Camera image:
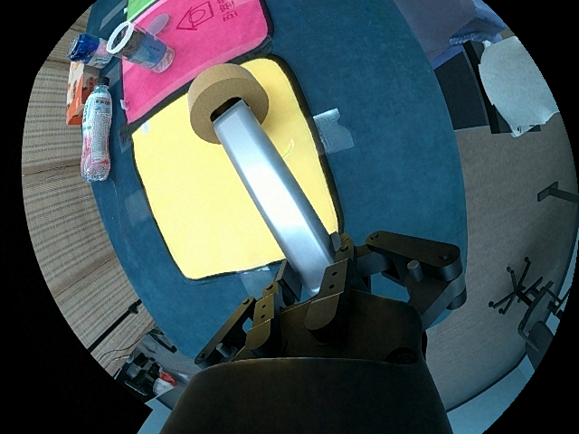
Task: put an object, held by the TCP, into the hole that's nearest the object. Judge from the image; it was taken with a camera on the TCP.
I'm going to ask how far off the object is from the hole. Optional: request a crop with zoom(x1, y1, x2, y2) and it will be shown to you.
zoom(160, 50, 350, 240)
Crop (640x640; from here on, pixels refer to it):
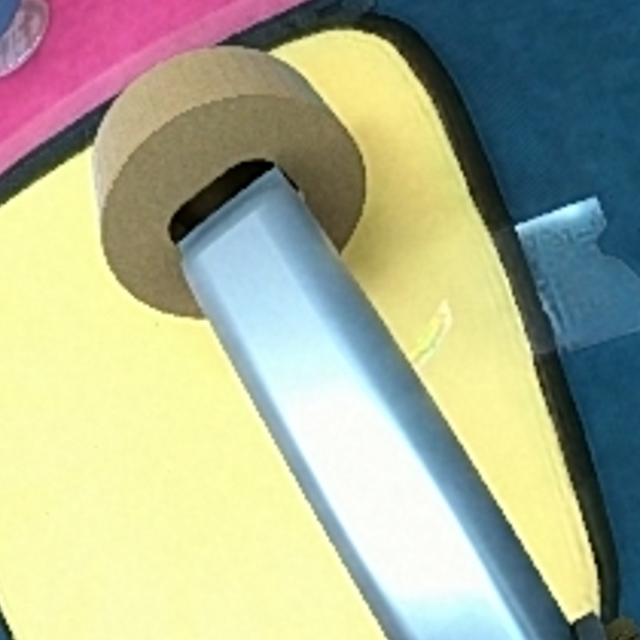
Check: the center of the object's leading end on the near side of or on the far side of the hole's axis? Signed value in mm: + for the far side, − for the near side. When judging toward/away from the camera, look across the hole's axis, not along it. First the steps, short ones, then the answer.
Leading end at [225, 203], hole at [237, 216]
Gap along the axis ≈ 1.7 mm
Pushed straight in, it lands at [224, 200]
Its miss has a component of 19.8 px to the near side
Scale that way ≈ 2.69 px/mm
Offset = 19.8 / 2.69 = 7.4 mm
Answer: -7.4
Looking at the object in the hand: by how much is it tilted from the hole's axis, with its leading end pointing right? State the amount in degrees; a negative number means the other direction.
-6
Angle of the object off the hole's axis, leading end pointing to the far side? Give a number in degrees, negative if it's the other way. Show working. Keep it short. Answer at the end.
Leading end at [225, 203]
50 mm back along its center line: [302, 332]
If it were straight, that would be at [271, 309]
The difference has a component of 40.2 px to the far side
At about 2.8 px/mm, that's 40.2 / 2.8 = 14.4 mm
Its rear end leans asin(14.4 / 50) = 17° that way, so its leading end points to the near side
Answer: -17
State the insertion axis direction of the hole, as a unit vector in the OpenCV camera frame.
[-0.41, -0.84, 0.36]
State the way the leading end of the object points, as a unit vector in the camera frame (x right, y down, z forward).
[-0.51, -0.86, 0.07]
